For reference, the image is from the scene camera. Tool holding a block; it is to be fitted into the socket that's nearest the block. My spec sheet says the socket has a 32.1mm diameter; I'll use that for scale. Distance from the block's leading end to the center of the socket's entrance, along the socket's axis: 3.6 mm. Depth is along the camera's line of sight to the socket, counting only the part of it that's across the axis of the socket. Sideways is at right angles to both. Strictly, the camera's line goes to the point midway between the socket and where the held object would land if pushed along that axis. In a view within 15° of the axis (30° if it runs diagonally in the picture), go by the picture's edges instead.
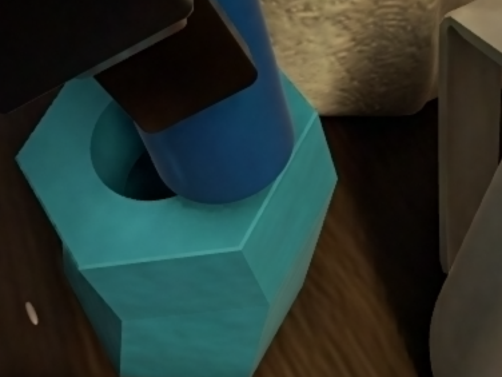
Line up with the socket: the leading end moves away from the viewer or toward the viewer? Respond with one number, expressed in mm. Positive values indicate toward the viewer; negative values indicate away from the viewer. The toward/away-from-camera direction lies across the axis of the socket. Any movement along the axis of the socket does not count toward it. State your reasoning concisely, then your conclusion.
Leading end at [224, 145], socket at [160, 135]
Gap along the axis ≈ 3.6 mm
Pushed straight in, it lands at [228, 154]
Its miss has a component of 48.5 px toward the viewer
Scale that way ≈ 3.84 px/mm
Offset = 48.5 / 3.84 = 12.6 mm
Final answer: -12.6

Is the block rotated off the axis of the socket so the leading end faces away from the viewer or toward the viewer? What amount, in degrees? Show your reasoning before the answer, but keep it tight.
Leading end at [224, 145]
10 mm back along its center line: [213, 116]
If it were straight, that would be at [212, 119]
The difference has a component of 1.9 px away from the viewer
At about 4.08 px/mm, that's 1.9 / 4.08 = 0.5 mm
Its rear end leans asin(0.5 / 10) = 3° that way, so its leading end points toward the viewer
Final answer: Toward, 3°

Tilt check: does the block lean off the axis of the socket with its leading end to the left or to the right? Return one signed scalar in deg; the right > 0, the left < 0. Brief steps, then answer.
Leading end at [224, 145]
10 mm back along its center line: [213, 116]
If it were straight, that would be at [212, 119]
The difference has a component of 2.5 px to the right
At about 5.07 px/mm, that's 2.5 / 5.07 = 0.5 mm
Its rear end leans asin(0.5 / 10) = 3° that way, so its leading end points to the left
Final answer: -3

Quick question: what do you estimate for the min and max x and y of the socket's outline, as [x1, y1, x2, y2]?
[90, 74, 232, 200]

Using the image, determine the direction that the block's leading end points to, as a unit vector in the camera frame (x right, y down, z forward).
[0.24, 0.57, 0.79]

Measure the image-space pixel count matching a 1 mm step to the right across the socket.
4.6

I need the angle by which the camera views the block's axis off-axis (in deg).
38°
